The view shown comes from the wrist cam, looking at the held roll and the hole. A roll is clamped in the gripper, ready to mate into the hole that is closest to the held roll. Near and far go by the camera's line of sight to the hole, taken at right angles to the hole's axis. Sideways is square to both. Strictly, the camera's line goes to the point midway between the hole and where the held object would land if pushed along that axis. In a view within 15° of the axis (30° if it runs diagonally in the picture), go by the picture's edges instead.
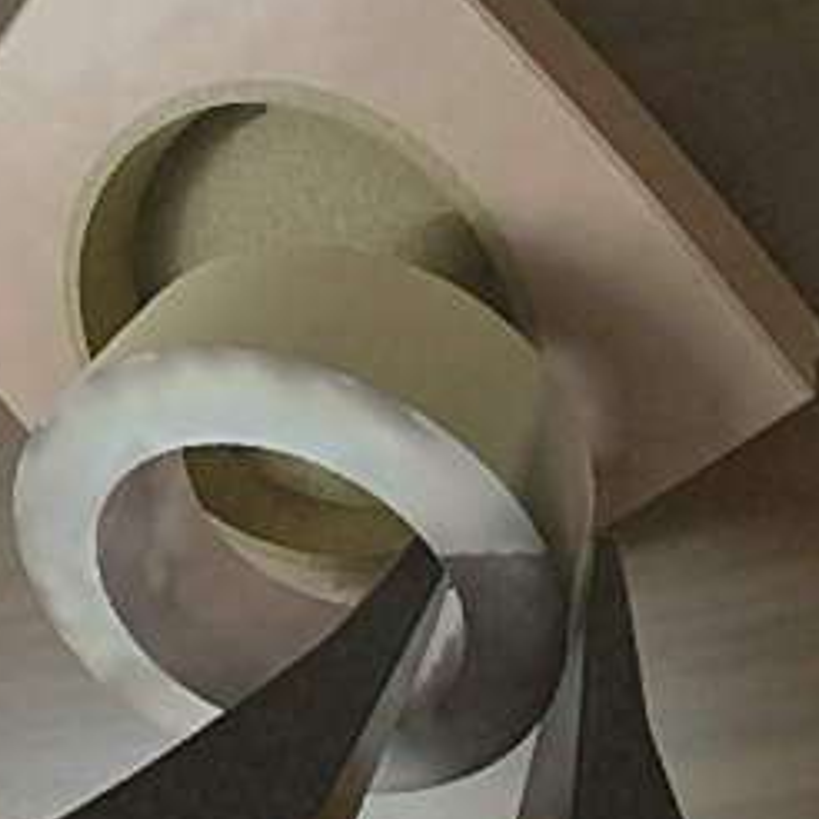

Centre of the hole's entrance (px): x=279, y=347
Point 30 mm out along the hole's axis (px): x=172, y=441
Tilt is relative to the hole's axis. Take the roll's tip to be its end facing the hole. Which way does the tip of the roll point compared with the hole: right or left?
Left
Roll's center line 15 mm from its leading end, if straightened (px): x=288, y=538
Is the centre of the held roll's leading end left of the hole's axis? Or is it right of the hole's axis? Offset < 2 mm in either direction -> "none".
Right
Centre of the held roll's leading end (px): x=337, y=479
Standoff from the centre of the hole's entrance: 14.6 mm
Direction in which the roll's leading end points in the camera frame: [0.31, -0.47, 0.83]
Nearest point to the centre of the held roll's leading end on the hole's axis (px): x=231, y=389
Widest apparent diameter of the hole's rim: 492 px
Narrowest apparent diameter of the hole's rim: 398 px
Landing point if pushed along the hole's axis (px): x=377, y=430
